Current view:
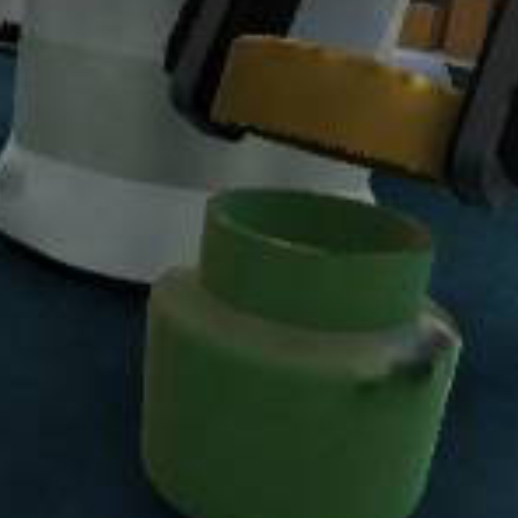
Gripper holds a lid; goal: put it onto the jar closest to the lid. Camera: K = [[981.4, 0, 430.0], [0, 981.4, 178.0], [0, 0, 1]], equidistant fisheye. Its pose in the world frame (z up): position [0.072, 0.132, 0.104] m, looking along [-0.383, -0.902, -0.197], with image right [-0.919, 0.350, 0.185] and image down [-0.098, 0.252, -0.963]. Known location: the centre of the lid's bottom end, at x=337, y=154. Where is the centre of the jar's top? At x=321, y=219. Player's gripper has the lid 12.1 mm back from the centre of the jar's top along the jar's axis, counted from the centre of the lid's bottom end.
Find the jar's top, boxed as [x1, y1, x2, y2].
[206, 187, 435, 258]
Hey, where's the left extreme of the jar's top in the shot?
x=206, y=199
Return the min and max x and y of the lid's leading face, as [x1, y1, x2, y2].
[209, 117, 464, 190]
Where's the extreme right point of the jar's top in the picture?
x=436, y=238
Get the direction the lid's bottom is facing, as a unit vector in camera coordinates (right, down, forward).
[-0.26, 0.96, -0.05]
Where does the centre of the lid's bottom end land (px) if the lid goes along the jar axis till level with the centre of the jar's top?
x=326, y=219
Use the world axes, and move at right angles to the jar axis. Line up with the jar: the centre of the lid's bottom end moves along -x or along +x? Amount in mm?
+x, 0.9 mm
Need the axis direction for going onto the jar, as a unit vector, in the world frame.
[0.00, 0.00, -1.00]
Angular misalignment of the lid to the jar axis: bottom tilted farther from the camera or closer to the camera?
closer
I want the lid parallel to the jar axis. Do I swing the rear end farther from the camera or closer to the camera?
closer
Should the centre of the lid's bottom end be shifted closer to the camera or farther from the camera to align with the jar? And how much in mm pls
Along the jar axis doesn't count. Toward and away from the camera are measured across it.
Unclear from this view: somewhere between 6.0 mm closer and 5.0 mm farther. I'd look again from closer, or from another side.
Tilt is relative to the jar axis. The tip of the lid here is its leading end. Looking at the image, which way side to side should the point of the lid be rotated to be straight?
Right
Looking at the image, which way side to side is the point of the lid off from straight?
Left
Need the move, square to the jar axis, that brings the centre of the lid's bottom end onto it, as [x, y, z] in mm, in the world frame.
[0.9, 0.1, 0.0]
